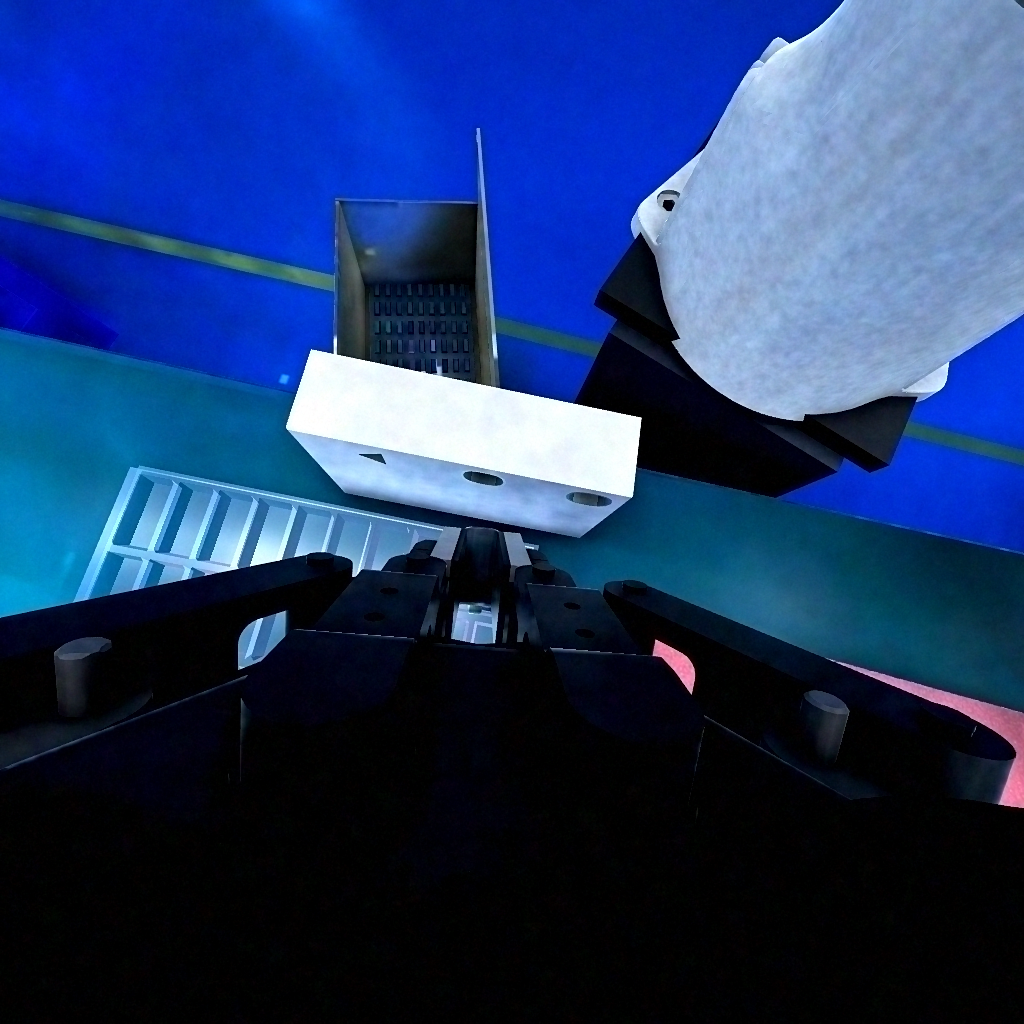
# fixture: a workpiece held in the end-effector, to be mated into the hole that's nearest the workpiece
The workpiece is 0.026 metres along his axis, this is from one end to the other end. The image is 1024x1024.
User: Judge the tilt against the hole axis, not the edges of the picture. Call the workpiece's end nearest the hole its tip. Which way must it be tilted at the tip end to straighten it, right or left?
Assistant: right

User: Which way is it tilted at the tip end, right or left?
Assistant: left

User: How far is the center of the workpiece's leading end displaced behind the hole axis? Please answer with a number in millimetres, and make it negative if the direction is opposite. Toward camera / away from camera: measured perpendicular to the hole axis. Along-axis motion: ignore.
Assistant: -2

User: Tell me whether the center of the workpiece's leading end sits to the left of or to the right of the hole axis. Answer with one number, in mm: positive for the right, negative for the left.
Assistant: 3

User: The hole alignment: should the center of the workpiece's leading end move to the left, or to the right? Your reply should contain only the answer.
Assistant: Left
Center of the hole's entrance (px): [483, 478]
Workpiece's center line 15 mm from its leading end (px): [477, 576]
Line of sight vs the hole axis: 72 deg
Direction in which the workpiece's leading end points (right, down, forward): [0.07, -0.96, 0.26]
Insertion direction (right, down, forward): [0.17, -0.95, 0.25]
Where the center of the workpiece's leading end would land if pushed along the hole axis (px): [492, 479]
